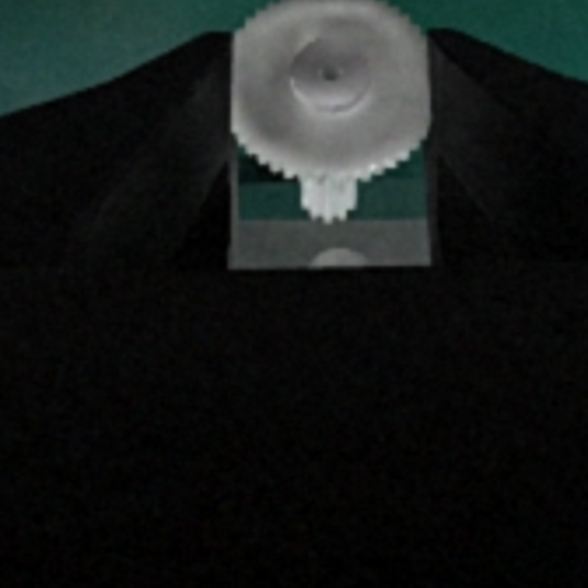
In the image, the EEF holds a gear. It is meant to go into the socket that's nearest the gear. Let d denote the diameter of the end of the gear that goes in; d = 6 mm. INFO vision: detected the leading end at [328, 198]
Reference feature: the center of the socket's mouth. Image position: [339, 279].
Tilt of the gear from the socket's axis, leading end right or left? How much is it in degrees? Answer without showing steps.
5 degrees left
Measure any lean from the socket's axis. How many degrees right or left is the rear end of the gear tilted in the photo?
5° right.
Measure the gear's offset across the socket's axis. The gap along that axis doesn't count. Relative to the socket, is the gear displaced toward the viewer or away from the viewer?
Away from the viewer
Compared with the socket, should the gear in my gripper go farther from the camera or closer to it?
It should go closer to the camera.
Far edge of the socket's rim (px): [333, 248]
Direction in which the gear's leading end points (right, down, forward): [-0.04, 0.46, 0.89]
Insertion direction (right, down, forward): [0.05, 0.45, 0.89]
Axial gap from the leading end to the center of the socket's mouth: 14.4 mm
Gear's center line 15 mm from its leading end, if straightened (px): [317, 134]
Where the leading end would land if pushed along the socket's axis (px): [338, 251]
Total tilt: 5 degrees
